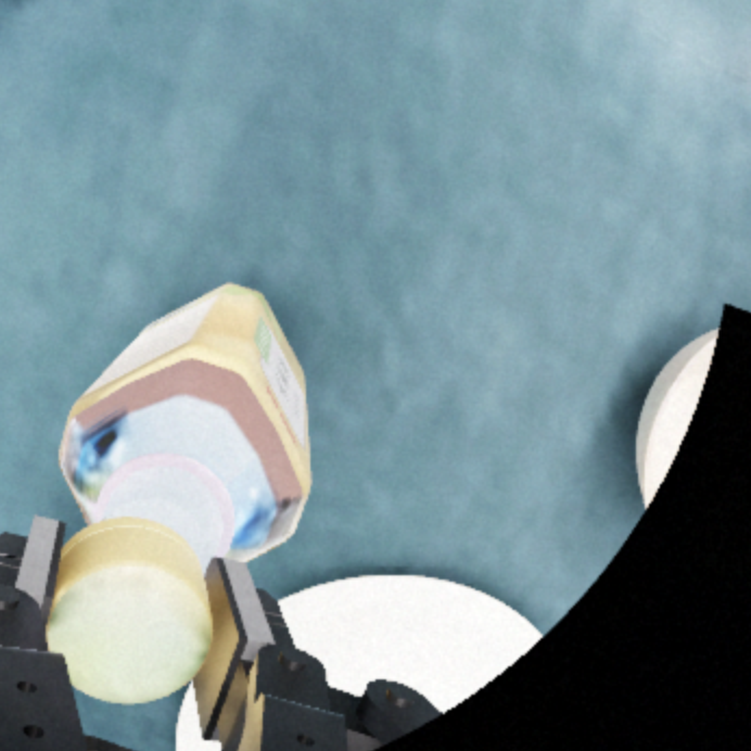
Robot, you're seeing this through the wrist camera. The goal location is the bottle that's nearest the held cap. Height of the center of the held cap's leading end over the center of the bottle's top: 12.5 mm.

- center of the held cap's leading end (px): [126, 586]
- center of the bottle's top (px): [151, 555]
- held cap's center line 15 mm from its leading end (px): [128, 622]
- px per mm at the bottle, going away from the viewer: 4.1
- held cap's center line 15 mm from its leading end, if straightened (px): [111, 620]
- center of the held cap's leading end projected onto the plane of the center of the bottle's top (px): [137, 562]
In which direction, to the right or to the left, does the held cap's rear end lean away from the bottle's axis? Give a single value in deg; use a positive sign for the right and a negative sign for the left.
12
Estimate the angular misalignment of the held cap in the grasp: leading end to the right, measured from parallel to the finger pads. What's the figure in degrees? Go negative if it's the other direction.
-1
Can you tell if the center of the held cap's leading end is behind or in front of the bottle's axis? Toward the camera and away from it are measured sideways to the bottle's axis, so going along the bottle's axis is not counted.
behind
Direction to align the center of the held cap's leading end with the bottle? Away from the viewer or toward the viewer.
toward
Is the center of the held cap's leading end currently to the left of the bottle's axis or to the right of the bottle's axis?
left
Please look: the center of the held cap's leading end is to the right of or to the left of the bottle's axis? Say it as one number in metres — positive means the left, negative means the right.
0.002
